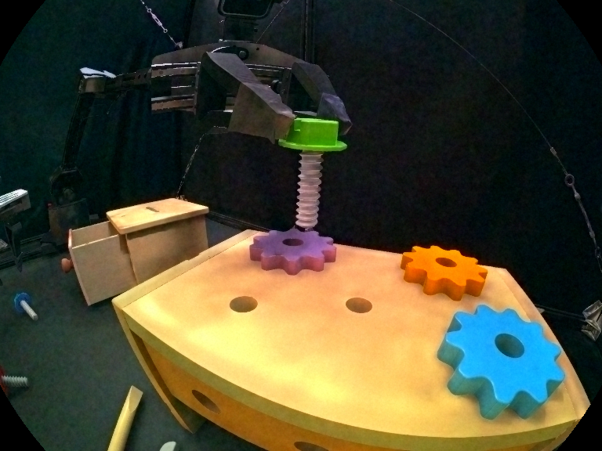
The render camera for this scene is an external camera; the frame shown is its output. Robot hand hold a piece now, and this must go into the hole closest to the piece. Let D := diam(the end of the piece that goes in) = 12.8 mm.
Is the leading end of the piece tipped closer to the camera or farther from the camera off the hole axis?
farther
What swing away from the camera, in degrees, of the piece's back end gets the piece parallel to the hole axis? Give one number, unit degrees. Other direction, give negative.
12
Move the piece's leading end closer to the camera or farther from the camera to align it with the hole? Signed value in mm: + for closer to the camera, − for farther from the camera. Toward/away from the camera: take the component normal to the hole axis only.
-5.2
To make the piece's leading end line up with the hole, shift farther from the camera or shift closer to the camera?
farther
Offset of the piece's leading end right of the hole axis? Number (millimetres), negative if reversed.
6.9
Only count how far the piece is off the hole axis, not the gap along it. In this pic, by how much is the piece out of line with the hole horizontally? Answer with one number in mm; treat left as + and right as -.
-6.9 mm
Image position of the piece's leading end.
[305, 224]
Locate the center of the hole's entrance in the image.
[293, 241]
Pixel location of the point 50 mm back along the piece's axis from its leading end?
[311, 137]
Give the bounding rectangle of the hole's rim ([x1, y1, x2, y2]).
[282, 238, 303, 245]
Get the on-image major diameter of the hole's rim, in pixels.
21 px
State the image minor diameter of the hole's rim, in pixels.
8 px
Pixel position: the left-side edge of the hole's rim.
[282, 241]
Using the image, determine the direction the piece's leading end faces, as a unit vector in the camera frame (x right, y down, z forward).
[-0.06, 0.87, 0.48]
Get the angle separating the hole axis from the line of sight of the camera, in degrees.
69°
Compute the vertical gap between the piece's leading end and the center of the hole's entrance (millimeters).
12.8 mm
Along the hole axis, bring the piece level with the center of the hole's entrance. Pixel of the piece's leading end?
[304, 245]
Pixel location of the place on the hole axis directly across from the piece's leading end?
[293, 222]
